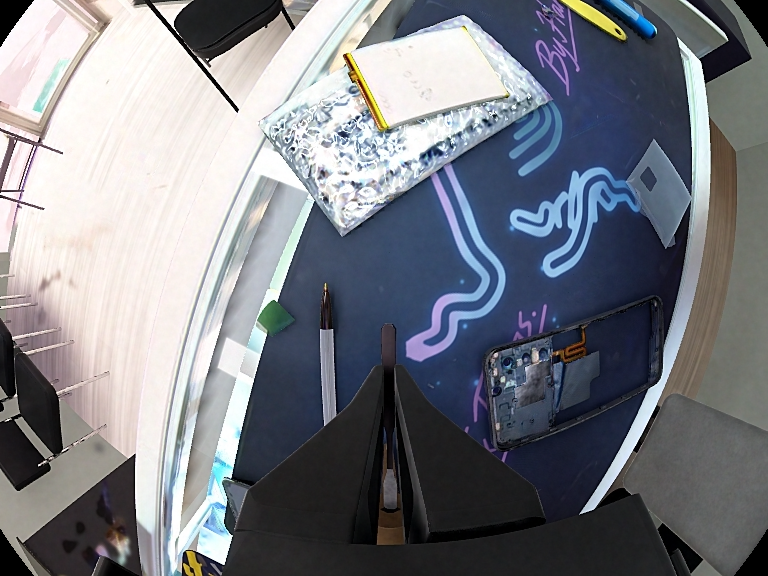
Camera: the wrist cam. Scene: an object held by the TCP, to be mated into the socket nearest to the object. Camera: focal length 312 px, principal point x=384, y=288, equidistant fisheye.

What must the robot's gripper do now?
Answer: It's lined up and straight, so push it straight in.

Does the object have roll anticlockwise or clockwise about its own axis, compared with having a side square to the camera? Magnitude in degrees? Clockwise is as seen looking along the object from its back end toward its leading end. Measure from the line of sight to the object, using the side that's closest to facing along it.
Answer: Can't tell exactly from this view: probably between 29° clockwise and 1° clockwise. A closer look or another angle would help.

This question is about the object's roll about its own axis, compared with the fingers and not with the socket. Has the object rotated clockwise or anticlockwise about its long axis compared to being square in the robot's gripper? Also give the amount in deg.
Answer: Can't tell exactly from this view: probably between 34° clockwise and 5° clockwise. A closer look or another angle would help.

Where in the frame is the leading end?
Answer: x=390, y=508

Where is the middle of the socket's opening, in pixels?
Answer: x=390, y=509

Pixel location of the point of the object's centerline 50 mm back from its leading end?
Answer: x=389, y=419

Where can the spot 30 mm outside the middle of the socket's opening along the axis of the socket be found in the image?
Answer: x=390, y=459

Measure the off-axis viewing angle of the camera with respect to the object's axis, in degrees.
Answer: 46°

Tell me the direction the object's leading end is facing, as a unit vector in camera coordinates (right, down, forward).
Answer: [0.01, 1.00, 0.06]

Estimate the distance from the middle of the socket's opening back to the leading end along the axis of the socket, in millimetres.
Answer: 0.1 mm

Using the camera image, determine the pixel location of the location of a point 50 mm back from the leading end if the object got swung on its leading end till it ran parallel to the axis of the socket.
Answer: x=390, y=419

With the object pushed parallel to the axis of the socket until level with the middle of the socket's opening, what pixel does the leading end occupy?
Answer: x=390, y=508

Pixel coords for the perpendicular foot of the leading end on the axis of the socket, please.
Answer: x=390, y=509
